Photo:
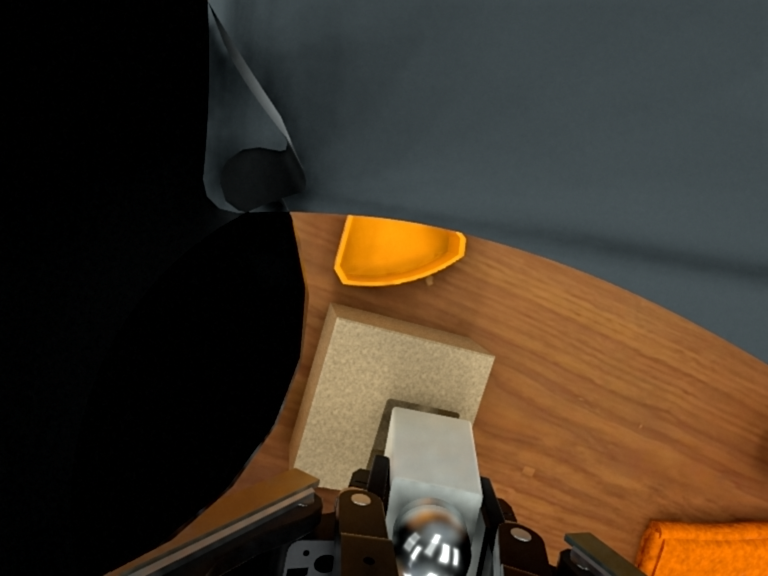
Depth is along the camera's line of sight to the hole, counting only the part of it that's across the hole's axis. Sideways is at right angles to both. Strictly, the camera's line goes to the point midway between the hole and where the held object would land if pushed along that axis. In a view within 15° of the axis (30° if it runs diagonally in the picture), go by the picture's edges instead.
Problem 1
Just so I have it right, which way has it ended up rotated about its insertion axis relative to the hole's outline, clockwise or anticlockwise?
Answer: Anticlockwise

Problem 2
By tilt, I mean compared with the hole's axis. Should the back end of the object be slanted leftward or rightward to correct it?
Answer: It should be slanted rightward.

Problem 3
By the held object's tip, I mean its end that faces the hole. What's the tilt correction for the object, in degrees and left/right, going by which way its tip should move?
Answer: 11° left

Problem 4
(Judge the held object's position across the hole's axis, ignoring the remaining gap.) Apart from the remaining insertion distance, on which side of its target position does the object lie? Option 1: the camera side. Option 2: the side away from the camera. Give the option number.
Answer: 1

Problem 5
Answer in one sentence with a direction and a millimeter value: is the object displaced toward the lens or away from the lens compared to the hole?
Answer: It is displaced 0.9 mm toward the lens.

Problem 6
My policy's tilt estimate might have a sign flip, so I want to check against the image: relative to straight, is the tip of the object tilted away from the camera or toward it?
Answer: The tip is tilted away from the camera.

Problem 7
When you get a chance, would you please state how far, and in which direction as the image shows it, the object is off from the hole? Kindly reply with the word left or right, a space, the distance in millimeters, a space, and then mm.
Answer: right 2.9 mm

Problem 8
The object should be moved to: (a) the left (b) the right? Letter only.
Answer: a
